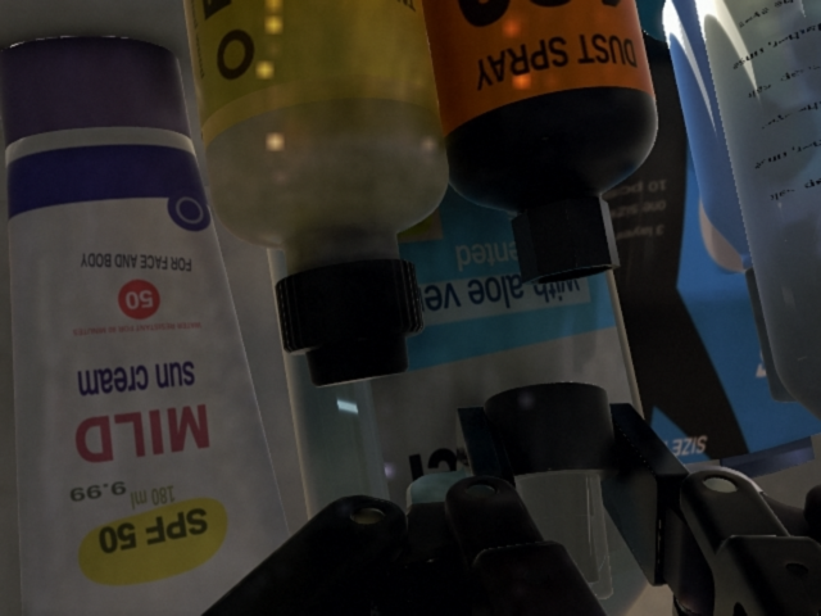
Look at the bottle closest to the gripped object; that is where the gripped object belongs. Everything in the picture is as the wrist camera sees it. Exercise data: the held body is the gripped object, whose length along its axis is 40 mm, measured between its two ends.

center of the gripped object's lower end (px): [544, 397]
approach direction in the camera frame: [-0.16, -0.98, 0.11]
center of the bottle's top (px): [571, 275]

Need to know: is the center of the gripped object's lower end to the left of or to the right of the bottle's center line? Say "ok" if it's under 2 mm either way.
left
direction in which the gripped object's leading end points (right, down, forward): [-0.06, -0.93, 0.36]

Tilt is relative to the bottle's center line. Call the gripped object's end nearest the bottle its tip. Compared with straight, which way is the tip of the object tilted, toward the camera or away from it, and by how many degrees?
Away from the camera, 16°

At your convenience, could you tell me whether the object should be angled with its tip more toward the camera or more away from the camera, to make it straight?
Toward
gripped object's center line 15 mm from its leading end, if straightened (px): [557, 468]

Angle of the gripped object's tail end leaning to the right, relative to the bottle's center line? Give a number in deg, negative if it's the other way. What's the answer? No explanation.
-3

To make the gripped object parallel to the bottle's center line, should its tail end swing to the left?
no
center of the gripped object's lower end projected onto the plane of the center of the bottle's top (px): [523, 284]
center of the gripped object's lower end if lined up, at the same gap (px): [593, 390]
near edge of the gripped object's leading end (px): [540, 382]
